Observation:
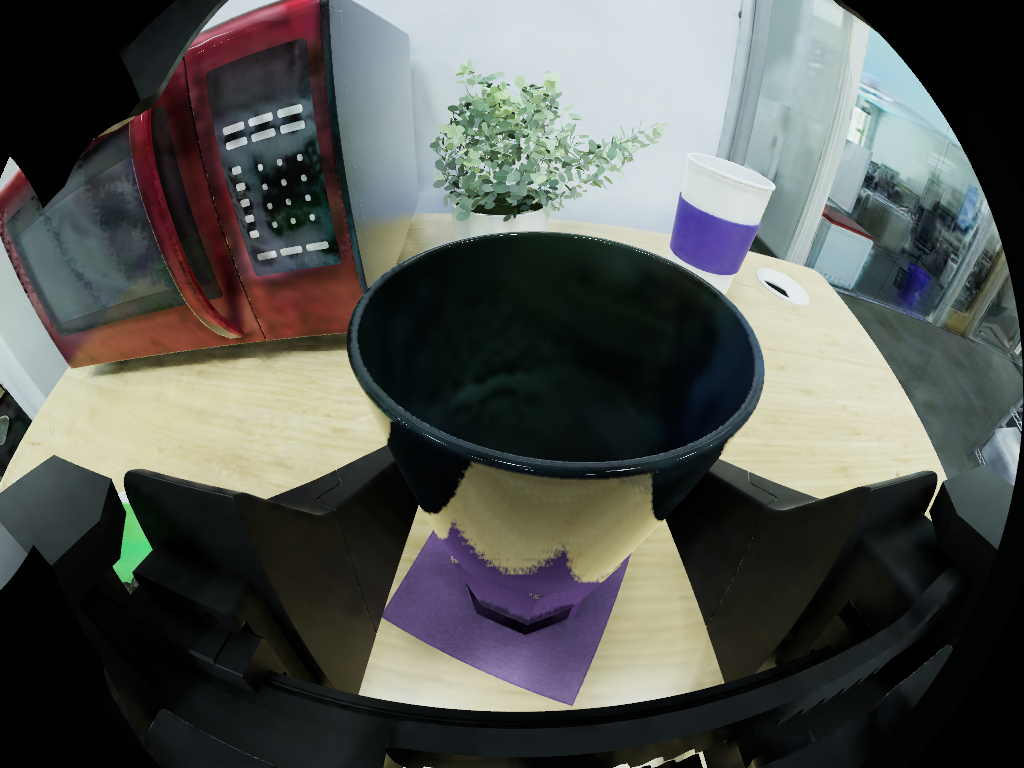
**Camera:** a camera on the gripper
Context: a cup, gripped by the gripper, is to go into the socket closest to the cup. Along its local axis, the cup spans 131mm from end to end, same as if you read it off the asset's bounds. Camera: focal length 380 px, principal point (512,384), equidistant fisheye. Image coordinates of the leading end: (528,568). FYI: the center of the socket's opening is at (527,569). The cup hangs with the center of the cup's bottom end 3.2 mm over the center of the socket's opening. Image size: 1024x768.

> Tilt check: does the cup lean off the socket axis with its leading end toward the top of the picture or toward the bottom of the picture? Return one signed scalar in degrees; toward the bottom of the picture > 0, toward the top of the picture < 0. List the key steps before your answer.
Leading end at (528,568)
50 mm back along its center line: (536,517)
If it were straight, that would be at (537,531)
The difference has a component of 14.3 px toward the top of the picture
At about 2.76 px/mm, that's 14.3 / 2.76 = 5.2 mm
Its top leans asin(5.2 / 50) = 6° that way, so its leading end points toward the bottom of the picture
Final answer: 6
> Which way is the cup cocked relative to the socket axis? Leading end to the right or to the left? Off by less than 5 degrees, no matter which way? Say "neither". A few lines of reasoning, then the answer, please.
Leading end at (528,568)
50 mm back along its center line: (536,517)
If it were straight, that would be at (537,531)
The difference has a component of 1.3 px to the left
At about 3.01 px/mm, that's 1.3 / 3.01 = 0.4 mm
Its top leans asin(0.4 / 50) = 0° that way
Final answer: neither
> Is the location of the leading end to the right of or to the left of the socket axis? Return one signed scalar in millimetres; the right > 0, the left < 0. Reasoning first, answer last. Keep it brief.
Leading end at (528,568), socket at (527,569)
Gap along the axis ≈ 3.2 mm
Pushed straight in, it lands at (527,569)
Its miss has a component of 0.5 px to the right
Scale that way ≈ 2.21 px/mm
Offset = 0.5 / 2.21 = 0.2 mm
Final answer: 0.2
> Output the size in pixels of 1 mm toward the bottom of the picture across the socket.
2.1
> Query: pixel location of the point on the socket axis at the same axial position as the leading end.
(527,568)
